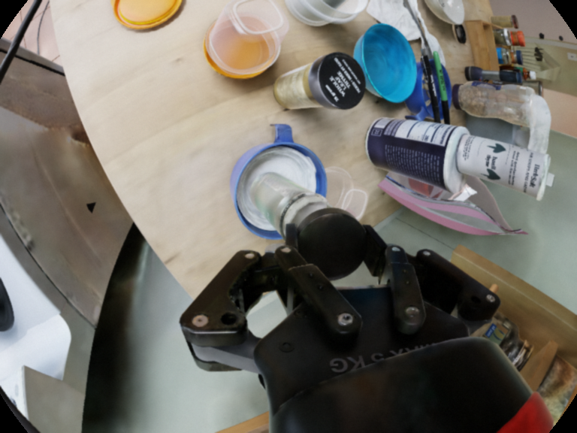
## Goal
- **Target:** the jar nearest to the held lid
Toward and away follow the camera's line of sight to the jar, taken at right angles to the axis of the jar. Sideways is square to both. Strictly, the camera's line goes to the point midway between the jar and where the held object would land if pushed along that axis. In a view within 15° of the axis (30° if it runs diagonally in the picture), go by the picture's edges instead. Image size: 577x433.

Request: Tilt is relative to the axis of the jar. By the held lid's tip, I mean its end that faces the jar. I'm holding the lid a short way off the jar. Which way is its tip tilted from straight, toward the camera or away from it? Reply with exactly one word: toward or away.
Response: away
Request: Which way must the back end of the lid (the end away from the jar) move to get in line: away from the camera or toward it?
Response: Away from the camera
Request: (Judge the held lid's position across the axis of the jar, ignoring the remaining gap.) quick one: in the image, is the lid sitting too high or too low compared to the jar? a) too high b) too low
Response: b
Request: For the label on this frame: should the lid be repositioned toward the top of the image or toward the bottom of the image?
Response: Top
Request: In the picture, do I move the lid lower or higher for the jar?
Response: Move it higher in the picture.
